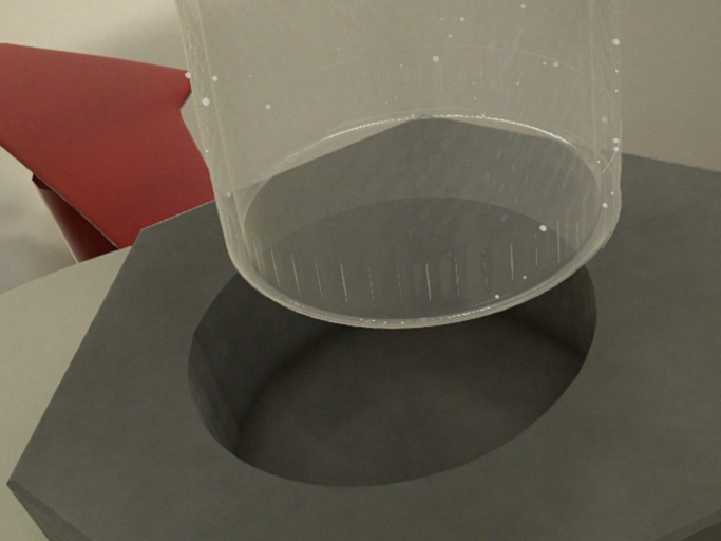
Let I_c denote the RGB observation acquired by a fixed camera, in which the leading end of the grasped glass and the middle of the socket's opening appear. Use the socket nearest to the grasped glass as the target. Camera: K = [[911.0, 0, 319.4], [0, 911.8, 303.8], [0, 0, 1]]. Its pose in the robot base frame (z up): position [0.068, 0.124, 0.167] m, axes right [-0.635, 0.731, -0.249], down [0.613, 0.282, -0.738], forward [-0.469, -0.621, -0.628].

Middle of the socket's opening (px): (382, 319)
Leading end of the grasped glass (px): (416, 204)
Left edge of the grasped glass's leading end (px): (225, 238)
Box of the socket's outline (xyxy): [187, 197, 596, 486]
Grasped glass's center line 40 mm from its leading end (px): (396, 20)
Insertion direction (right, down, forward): [0.25, 0.74, 0.63]
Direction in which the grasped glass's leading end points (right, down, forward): [0.16, 0.77, 0.61]
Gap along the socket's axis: 11 mm
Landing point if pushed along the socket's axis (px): (425, 244)
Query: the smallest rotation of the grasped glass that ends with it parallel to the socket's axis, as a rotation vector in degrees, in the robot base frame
[3, 5, 0]
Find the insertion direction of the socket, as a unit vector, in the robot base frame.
[0.00, 0.00, -1.00]
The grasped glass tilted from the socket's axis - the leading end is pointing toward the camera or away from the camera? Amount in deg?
Toward, 2°
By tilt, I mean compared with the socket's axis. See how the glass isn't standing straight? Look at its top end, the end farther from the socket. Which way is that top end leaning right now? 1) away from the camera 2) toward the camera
1
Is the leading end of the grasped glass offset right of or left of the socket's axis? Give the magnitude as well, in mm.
Right, 13 mm
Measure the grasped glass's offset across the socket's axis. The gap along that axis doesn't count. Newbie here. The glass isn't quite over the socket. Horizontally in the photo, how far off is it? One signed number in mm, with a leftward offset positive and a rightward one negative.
-13 mm
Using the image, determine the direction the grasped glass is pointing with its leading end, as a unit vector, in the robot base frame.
[0.09, -0.05, -1.00]
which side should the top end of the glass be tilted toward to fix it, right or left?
left
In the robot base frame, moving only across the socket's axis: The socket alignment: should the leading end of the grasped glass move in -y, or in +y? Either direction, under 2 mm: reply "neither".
+y
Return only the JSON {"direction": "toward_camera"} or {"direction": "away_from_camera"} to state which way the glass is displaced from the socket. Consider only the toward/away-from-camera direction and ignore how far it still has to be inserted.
{"direction": "away_from_camera"}
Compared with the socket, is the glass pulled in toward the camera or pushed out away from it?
Pushed out
